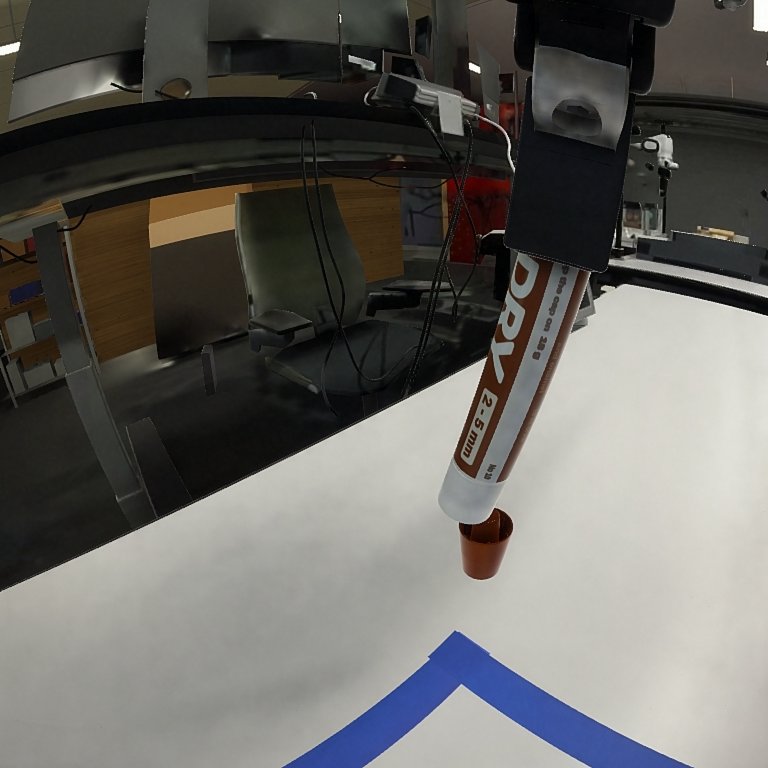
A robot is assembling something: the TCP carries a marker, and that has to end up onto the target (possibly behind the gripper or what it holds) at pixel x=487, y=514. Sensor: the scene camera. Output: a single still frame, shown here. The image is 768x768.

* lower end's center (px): (464, 503)
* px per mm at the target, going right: 2.9
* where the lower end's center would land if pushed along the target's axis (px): (463, 524)
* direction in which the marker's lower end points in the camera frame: [-0.19, 0.87, 0.47]
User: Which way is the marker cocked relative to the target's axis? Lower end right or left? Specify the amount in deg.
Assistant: 16 degrees left
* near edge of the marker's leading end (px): (462, 523)
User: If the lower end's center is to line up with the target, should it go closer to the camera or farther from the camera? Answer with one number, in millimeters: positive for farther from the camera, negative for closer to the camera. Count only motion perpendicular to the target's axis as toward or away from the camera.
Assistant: 5.5
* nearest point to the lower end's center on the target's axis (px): (489, 493)
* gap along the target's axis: 9.2 mm
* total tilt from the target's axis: 16 degrees
